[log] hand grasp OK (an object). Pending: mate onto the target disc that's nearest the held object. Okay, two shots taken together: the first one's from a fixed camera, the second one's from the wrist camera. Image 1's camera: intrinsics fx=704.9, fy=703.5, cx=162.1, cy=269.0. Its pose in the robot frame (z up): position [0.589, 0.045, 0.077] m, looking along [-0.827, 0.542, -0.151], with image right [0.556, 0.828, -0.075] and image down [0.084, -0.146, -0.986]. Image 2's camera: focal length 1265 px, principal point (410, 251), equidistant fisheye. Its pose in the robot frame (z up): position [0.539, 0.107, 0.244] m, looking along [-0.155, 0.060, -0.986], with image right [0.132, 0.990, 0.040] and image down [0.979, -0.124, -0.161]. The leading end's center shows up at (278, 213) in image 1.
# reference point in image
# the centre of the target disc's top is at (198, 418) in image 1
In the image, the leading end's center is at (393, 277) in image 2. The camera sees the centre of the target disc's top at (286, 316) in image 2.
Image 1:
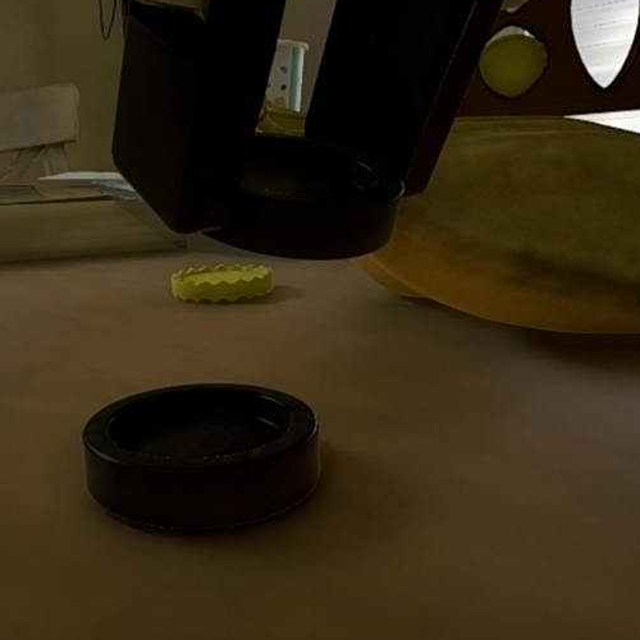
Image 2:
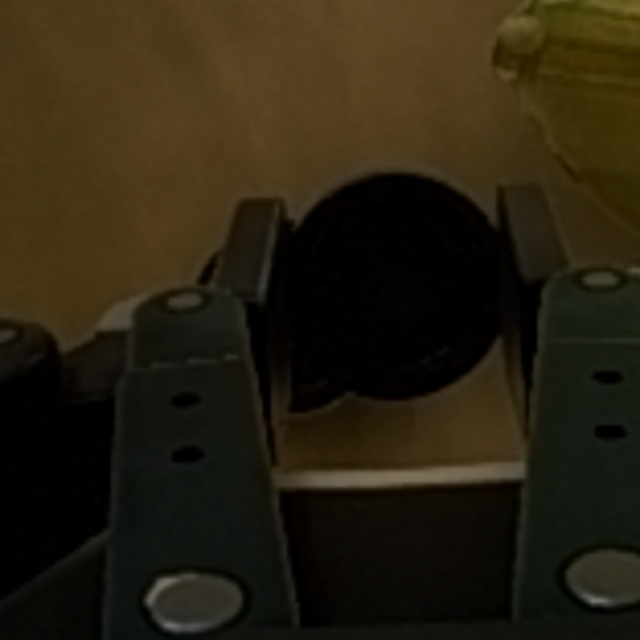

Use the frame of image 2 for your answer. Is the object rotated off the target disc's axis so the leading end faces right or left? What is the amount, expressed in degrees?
1 degree left
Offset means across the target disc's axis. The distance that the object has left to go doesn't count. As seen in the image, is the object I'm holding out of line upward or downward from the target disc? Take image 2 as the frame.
upward
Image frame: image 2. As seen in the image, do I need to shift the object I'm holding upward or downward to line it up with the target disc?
downward
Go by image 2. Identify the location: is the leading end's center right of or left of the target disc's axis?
Right
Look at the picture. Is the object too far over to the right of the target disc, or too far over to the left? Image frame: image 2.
right
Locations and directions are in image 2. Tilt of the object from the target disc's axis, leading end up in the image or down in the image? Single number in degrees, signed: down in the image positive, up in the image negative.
-21
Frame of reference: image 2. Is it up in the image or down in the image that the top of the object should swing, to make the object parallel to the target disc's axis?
Up
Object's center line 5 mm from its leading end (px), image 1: (284, 179)
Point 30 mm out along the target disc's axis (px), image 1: (182, 195)
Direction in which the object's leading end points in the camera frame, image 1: [-0.10, 0.89, 0.45]
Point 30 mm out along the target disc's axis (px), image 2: (274, 291)
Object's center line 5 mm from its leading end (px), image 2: (394, 285)
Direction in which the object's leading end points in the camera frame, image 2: [-0.06, -0.19, 0.98]
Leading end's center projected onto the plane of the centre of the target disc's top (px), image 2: (388, 300)
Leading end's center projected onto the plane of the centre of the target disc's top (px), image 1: (287, 388)
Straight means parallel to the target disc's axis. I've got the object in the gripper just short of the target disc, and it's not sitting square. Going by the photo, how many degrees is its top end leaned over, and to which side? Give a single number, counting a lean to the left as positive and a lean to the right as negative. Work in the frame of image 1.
-12°
